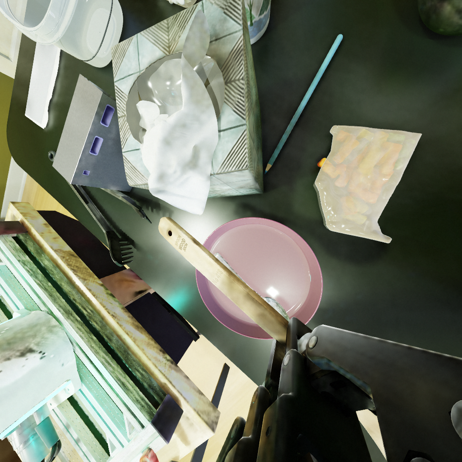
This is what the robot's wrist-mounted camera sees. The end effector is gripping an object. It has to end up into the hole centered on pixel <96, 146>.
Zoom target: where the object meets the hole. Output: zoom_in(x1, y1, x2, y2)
zoom_in(30, 100, 270, 340)
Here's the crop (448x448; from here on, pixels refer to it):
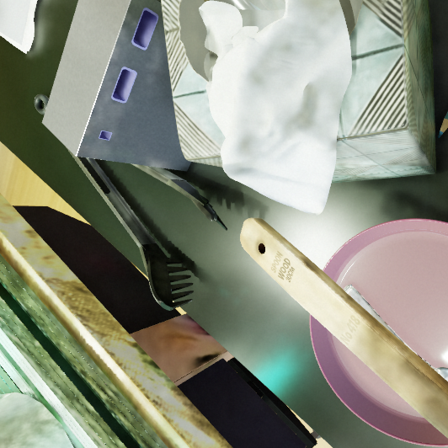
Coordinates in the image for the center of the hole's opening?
(124, 85)
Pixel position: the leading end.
(246, 227)
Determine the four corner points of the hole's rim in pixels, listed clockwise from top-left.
(122, 68), (136, 73), (125, 101), (112, 97)
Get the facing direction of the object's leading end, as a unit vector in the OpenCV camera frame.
[-0.74, -0.54, 0.39]
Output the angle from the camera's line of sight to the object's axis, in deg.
46.0
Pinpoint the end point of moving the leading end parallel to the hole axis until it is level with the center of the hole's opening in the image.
(88, 81)
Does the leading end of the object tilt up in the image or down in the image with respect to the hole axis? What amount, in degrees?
0.7 degrees down
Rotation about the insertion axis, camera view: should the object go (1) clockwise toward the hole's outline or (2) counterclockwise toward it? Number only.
1
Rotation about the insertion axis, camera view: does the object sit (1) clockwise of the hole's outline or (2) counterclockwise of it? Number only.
2
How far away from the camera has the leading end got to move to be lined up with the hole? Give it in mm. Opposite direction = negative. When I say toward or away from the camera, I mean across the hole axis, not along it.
14.0
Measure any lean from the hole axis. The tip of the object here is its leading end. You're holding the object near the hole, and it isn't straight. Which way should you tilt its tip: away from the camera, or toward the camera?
toward
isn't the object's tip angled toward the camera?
no
